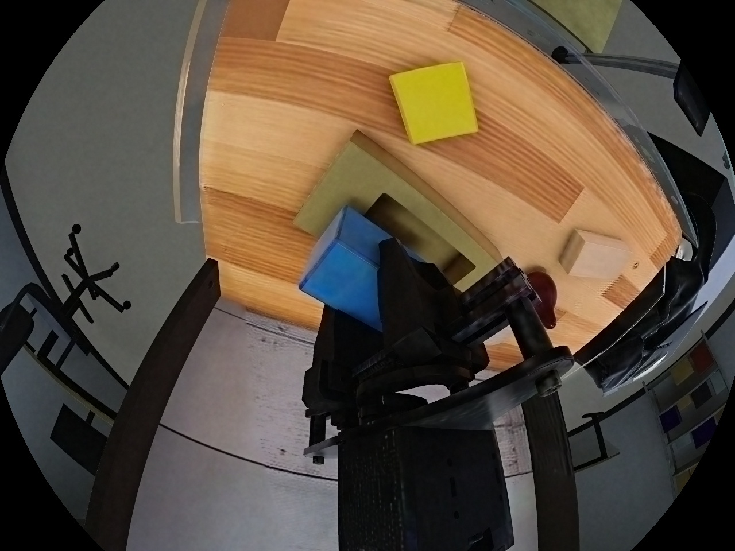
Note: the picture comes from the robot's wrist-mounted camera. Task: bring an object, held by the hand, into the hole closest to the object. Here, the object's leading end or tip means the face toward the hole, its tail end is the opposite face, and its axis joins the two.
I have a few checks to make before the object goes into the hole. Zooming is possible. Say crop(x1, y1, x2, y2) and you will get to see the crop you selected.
crop(220, 100, 550, 430)
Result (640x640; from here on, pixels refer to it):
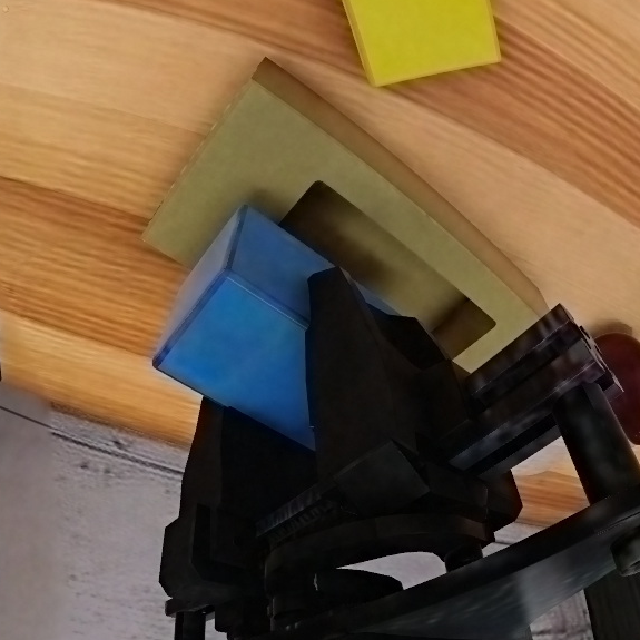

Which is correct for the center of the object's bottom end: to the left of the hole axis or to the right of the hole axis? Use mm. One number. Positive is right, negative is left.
-15.6

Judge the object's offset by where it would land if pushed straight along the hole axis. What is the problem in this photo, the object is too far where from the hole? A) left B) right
A

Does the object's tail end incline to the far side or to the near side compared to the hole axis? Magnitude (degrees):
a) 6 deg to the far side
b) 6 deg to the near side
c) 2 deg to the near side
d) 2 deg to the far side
c

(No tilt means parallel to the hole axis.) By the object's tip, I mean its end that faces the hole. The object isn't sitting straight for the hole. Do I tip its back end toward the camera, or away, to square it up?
Away

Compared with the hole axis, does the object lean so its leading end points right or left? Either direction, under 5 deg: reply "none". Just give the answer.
none

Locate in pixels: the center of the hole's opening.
(376, 297)

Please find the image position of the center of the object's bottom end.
(314, 314)

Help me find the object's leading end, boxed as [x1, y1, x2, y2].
[177, 199, 441, 402]

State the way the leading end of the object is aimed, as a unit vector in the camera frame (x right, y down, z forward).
[0.06, -0.63, 0.77]

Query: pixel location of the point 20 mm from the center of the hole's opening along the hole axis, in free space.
(382, 350)

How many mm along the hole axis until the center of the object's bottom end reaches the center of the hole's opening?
8.3 mm

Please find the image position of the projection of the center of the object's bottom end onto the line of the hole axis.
(379, 317)

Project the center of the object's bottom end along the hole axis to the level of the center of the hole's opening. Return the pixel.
(314, 294)
